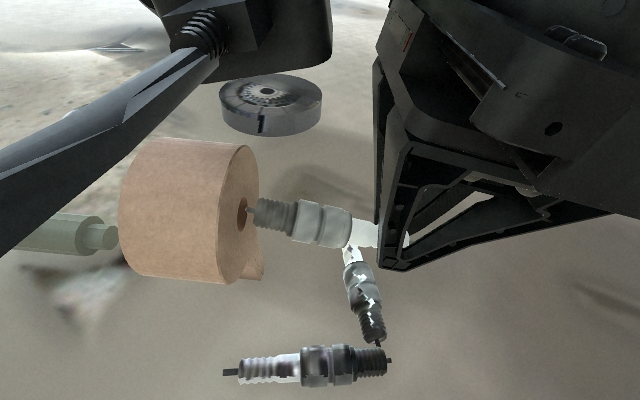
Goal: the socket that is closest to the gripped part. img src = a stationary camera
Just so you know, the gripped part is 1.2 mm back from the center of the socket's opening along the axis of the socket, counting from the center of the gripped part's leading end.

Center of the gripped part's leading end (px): x=245, y=209
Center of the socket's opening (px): x=242, y=214
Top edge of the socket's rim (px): x=244, y=196
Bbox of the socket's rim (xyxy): [237, 196, 247, 232]
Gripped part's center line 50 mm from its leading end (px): x=355, y=232
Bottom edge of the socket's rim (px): x=240, y=232
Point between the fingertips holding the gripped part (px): x=388, y=249
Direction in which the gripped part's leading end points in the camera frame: [-0.96, -0.21, -0.18]
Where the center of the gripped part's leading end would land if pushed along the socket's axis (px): x=242, y=208
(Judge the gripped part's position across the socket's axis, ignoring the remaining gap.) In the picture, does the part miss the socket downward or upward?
It misses upward in the picture.
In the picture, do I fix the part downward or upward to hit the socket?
Fix it downward in the picture.
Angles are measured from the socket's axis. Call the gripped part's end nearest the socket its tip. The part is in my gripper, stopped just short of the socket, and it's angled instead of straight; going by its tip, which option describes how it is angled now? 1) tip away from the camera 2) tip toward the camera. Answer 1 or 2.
2
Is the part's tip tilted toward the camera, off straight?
Yes.
